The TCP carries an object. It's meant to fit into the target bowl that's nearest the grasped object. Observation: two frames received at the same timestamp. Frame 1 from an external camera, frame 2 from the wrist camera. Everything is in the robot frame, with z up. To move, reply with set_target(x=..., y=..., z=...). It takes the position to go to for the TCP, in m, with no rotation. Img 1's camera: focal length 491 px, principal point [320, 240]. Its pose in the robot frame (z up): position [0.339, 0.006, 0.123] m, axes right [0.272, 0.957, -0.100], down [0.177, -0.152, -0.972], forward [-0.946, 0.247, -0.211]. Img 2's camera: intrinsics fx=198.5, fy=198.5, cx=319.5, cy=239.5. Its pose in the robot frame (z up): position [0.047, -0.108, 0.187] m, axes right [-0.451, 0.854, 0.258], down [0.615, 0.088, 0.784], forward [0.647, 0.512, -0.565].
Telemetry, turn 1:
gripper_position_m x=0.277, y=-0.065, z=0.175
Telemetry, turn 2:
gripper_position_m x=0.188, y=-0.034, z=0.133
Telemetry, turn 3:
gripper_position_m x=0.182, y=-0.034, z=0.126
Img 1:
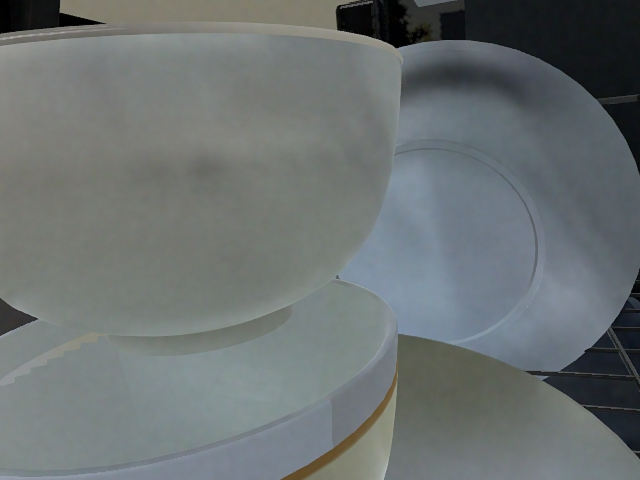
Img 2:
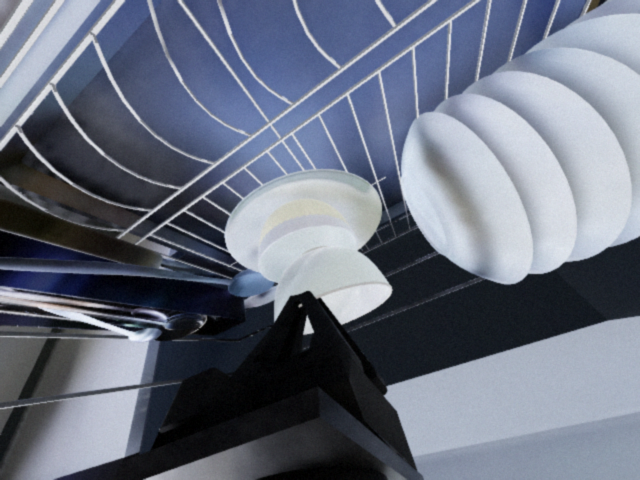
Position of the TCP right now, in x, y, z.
x=0.182, y=-0.034, z=0.126

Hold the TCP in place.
set_target(x=0.182, y=-0.034, z=0.126)

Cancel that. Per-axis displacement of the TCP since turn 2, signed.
x=-0.006, y=0.000, z=-0.007
